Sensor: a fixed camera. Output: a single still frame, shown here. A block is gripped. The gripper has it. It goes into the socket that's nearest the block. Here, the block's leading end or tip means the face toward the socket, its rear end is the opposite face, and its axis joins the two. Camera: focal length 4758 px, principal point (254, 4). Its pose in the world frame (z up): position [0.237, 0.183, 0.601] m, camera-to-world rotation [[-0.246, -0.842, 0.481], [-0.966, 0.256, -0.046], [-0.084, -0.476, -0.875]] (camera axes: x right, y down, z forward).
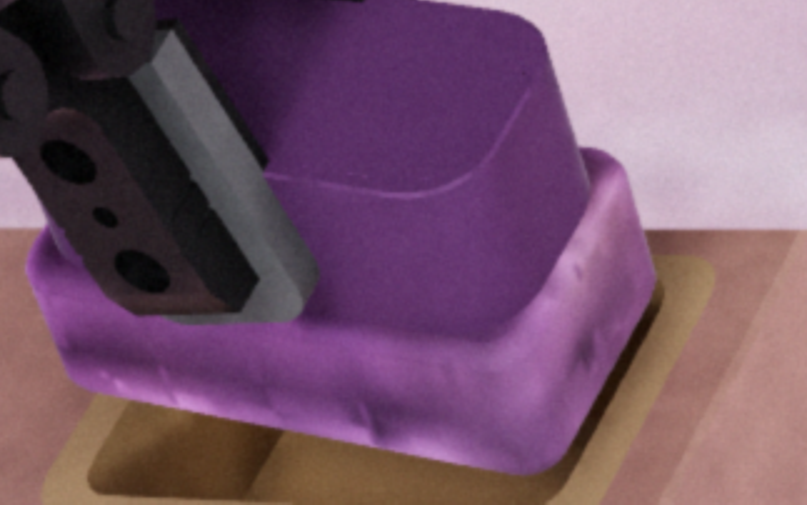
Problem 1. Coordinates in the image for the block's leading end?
(360, 333)
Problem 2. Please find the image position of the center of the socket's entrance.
(370, 386)
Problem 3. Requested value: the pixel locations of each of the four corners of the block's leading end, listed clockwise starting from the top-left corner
(185, 191), (670, 274), (553, 488), (57, 390)
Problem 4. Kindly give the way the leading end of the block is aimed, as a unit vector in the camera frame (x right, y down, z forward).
[0.26, 0.73, 0.64]
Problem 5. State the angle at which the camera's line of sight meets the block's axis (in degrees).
46
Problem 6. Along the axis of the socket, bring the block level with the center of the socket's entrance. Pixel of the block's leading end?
(393, 387)
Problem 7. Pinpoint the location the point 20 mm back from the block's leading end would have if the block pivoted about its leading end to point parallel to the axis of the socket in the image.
(283, 205)
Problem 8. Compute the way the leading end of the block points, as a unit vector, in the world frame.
[-0.37, -0.10, -0.92]
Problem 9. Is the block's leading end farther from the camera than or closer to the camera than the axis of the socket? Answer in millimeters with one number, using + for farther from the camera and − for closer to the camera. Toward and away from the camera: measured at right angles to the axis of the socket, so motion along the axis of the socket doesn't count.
-3
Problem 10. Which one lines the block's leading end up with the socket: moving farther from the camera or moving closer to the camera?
farther
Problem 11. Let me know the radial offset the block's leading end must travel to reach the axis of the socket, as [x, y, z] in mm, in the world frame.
[1.7, 2.4, -1.7]
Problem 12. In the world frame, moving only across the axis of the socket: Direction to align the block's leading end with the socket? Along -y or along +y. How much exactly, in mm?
2 mm +y
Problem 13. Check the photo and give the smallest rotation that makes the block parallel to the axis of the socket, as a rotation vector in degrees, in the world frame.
[-9, 7, 3]
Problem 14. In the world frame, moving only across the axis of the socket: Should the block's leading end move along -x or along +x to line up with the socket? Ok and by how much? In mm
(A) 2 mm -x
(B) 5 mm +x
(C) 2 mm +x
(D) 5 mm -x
C
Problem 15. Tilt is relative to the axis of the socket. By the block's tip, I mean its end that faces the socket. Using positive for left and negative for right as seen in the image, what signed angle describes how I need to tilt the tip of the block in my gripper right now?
-8°
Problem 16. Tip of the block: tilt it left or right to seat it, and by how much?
Right by 8°
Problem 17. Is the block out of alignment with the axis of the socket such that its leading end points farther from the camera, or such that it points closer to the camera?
farther
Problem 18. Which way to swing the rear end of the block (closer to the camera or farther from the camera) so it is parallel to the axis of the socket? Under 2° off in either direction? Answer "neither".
farther
